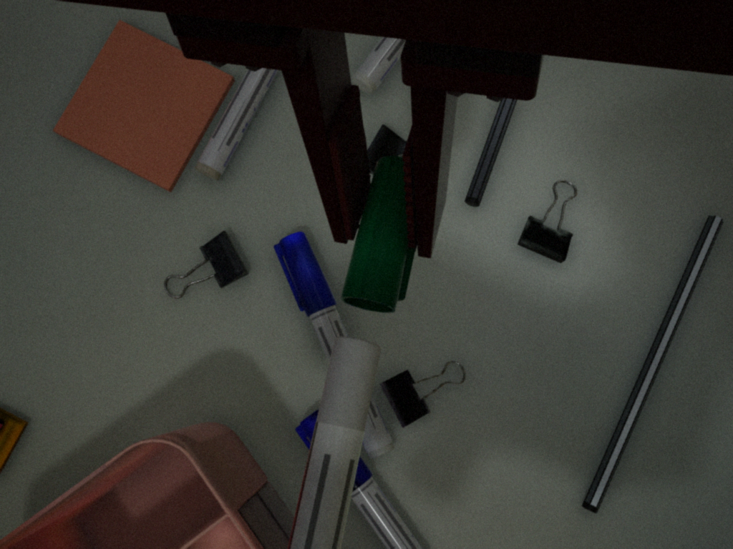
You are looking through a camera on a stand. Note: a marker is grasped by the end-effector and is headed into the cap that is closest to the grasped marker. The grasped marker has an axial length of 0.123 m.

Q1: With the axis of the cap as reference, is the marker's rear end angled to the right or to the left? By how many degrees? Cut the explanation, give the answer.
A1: Right, 1°

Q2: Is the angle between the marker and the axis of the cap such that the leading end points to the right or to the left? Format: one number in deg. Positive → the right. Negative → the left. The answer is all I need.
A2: -1

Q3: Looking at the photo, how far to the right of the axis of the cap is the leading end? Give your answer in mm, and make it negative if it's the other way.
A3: 0

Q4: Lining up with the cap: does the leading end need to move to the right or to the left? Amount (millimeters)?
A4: 0 mm
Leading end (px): (358, 341)
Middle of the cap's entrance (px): (368, 305)
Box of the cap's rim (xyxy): [343, 297, 392, 312]
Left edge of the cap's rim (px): (343, 299)
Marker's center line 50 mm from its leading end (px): (319, 525)
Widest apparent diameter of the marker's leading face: 48 px
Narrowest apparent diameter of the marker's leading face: 7 px
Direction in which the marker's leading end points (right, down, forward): [0.21, -0.95, 0.24]
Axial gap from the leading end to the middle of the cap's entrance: 11 mm
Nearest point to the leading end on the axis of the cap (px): (359, 342)
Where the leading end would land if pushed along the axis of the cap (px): (367, 303)
